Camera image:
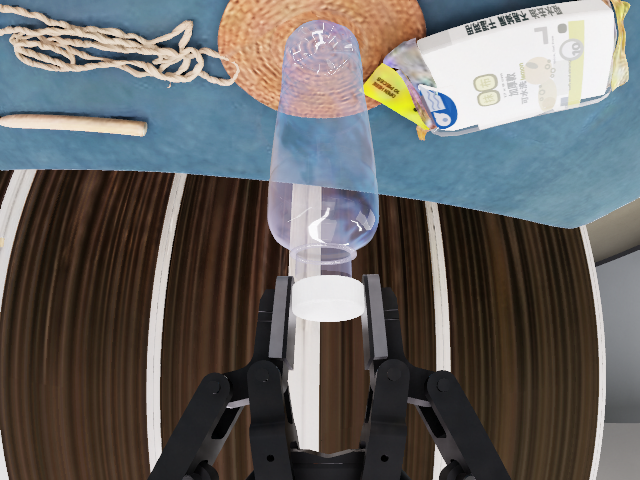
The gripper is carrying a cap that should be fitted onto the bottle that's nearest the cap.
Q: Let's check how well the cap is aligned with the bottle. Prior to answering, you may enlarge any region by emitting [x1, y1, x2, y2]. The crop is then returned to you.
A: [260, 230, 380, 350]
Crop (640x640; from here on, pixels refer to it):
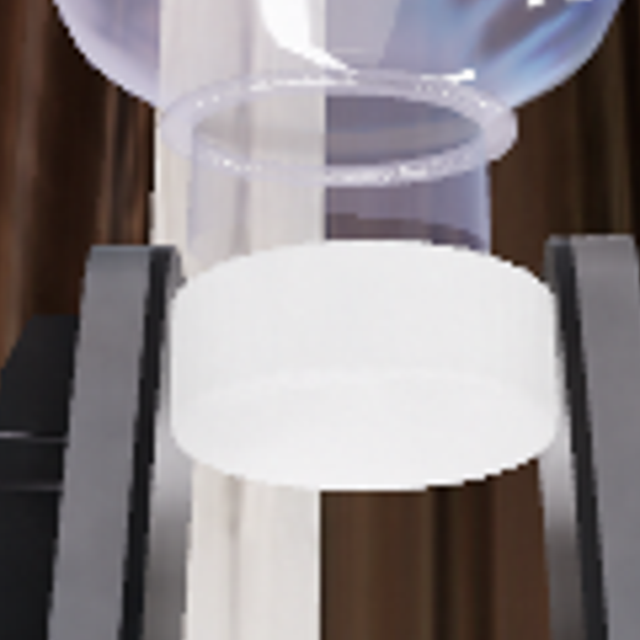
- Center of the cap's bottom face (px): [363, 315]
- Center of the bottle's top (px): [338, 141]
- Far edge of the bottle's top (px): [339, 188]
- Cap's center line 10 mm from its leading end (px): [364, 432]
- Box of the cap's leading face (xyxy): [169, 238, 556, 377]
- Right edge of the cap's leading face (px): [555, 313]
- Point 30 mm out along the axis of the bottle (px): [337, 491]
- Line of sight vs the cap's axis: 69°
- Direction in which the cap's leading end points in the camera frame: [0.00, -0.86, 0.51]
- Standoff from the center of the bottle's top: 16 mm
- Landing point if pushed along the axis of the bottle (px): [362, 133]

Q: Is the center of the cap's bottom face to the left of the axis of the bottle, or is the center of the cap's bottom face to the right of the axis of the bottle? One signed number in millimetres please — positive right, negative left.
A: +2

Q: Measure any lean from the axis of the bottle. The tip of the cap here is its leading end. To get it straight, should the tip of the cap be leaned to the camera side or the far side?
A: Lean it 11° to the camera side.

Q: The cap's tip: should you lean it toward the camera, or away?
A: toward
